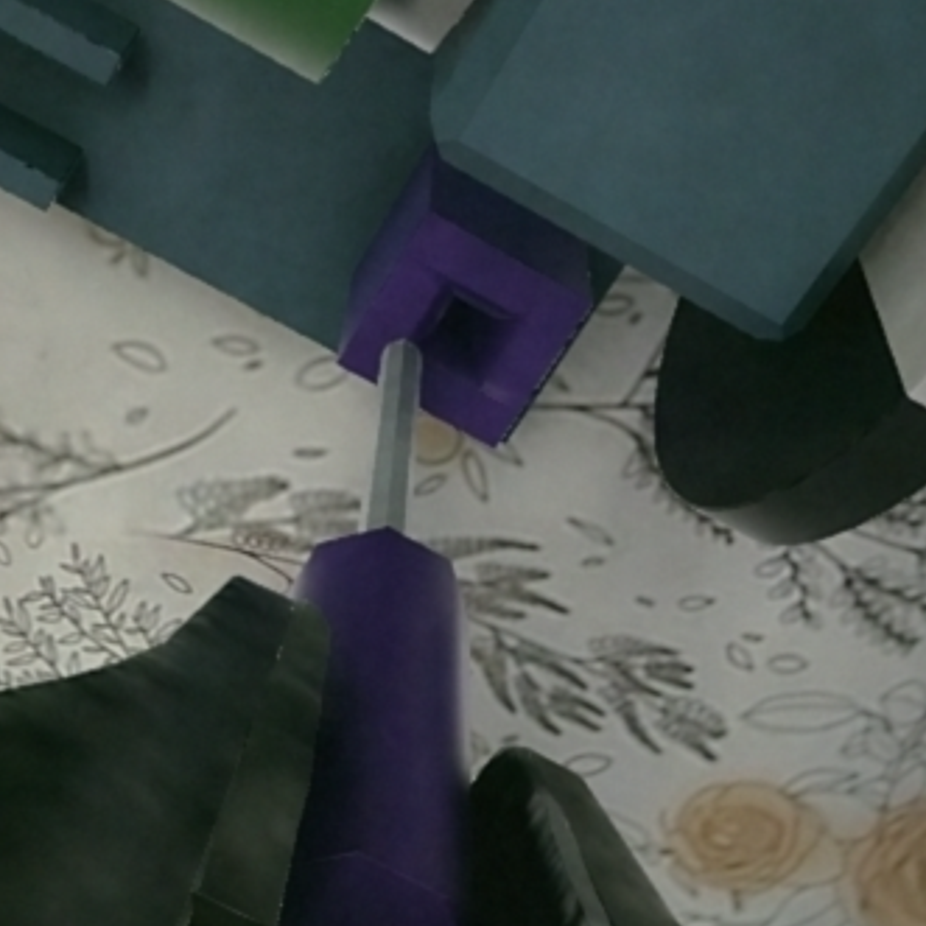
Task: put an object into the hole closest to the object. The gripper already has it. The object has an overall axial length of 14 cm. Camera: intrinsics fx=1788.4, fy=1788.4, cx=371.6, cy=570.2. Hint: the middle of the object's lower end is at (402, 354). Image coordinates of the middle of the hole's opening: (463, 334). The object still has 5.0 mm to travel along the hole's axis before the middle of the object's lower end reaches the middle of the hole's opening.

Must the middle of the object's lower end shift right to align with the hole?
Yes
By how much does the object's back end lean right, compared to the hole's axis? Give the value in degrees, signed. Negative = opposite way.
0
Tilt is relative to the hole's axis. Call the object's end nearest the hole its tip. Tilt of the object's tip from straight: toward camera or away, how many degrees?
Away, 7°
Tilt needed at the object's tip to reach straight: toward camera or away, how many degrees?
Toward, 7°
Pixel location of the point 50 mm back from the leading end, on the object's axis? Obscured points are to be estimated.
(389, 480)
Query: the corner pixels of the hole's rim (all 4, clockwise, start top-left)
(448, 281), (519, 320), (477, 385), (407, 347)
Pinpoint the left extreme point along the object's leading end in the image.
(384, 353)
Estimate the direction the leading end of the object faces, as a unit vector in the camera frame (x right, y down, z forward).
[0.04, -0.39, 0.92]
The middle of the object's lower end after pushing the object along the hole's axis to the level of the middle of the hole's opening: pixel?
(403, 340)
